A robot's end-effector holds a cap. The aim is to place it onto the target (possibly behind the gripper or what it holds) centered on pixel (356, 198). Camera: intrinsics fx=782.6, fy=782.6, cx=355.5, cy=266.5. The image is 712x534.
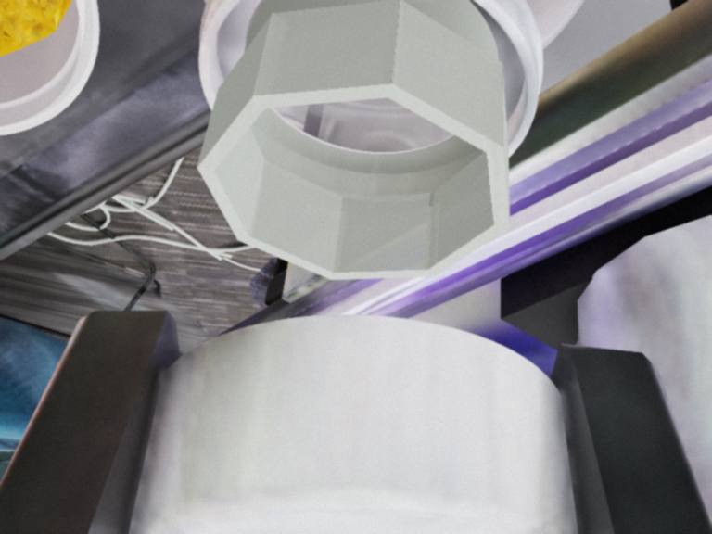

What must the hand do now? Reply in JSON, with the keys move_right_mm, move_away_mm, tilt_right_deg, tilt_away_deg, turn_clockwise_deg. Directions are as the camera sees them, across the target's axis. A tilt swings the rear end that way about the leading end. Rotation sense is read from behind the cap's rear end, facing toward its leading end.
{"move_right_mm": -2.5, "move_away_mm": -6.8, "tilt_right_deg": -4, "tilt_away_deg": 4, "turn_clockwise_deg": 0}
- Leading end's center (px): (358, 424)
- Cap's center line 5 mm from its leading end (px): (357, 480)
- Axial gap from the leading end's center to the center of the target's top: 19.0 mm
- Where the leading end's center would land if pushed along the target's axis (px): (377, 243)
